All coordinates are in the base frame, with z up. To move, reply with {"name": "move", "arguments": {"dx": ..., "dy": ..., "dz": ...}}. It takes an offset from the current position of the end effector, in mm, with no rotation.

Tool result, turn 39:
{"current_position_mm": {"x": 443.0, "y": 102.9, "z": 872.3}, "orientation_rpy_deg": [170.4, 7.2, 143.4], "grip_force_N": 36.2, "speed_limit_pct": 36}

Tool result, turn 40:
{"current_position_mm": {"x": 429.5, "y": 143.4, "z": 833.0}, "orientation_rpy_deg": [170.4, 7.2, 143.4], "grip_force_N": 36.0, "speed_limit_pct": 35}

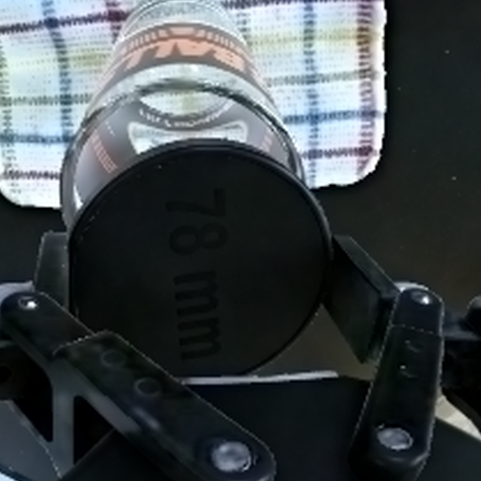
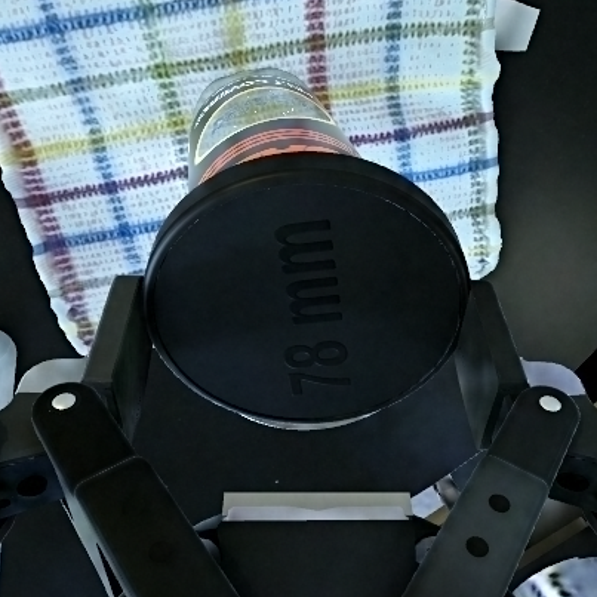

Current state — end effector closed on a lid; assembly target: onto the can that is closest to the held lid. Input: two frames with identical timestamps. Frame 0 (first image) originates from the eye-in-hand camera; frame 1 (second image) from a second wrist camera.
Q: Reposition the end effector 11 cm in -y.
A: {"name": "move", "arguments": {"dx": 0.0, "dy": -110.0, "dz": 0.0}}
